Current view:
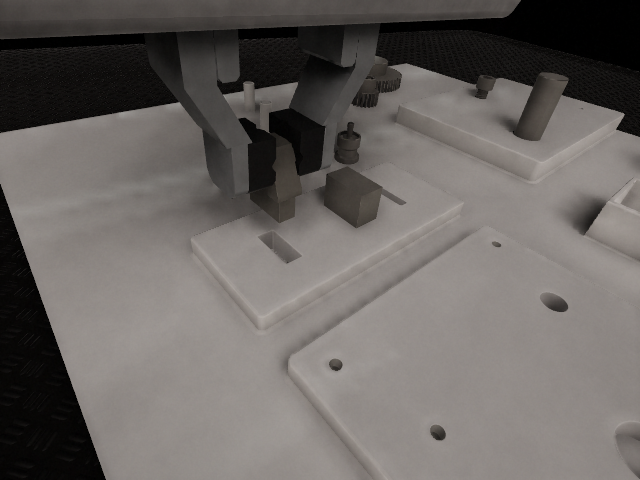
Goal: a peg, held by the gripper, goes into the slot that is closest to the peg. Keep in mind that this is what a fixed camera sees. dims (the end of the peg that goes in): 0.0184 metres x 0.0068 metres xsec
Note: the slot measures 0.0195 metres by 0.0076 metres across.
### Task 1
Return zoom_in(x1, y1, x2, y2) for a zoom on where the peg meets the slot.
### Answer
zoom_in(200, 170, 320, 290)
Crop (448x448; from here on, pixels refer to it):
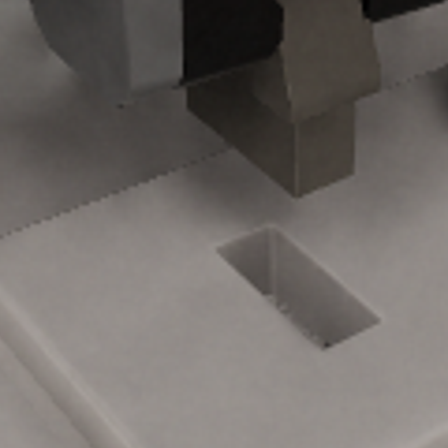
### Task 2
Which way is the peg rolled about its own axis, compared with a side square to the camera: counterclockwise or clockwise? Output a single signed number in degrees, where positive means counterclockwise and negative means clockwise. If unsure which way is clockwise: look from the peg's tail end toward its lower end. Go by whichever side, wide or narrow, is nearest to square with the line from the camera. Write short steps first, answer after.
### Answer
Across its lower end, its midline runs from (238,151) to (296,129)
Square to the camera, that would run from (232,140) to (303,140)
So it's rolled about 35° counterclockwise
So: 35
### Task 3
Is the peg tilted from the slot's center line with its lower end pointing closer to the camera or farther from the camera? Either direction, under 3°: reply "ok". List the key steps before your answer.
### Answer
If it were straight, the peg would be seen about 56° from end-on
It's seen about 56° from end-on
Its tail end leans 56 - 56 = 0°
So: ok
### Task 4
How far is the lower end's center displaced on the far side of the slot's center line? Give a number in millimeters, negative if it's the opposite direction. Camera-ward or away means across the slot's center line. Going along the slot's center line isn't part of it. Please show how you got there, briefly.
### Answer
Lower end at (268,140), slot at (296,282)
Gap along the axis ≈ 15.9 mm
Pushed straight in, it lands at (270,266)
Its miss has a component of 15.7 px farther from the camera
Scale that way ≈ 6.21 px/mm
Offset = 15.7 / 6.21 = 2.5 mm
So: 2.5
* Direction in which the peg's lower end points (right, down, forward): [-0.08, 0.77, 0.63]
